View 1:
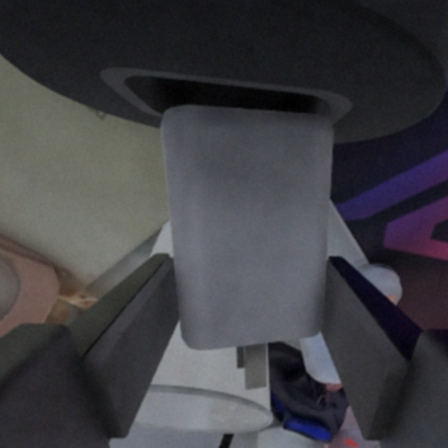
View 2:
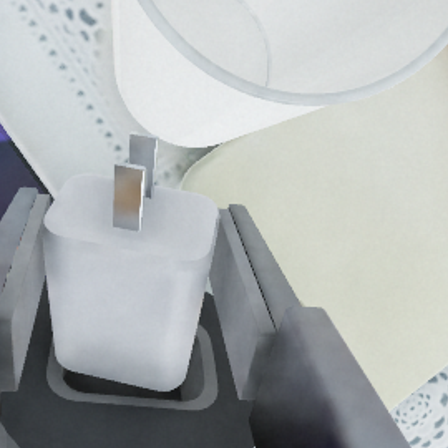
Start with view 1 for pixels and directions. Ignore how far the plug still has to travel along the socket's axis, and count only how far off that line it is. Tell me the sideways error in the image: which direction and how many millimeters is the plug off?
Right, 3.3 mm
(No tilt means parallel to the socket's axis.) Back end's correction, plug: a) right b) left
b
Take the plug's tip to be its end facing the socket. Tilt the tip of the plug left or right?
Right
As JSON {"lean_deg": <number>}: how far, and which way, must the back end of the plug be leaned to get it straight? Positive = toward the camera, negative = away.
{"lean_deg": -5}
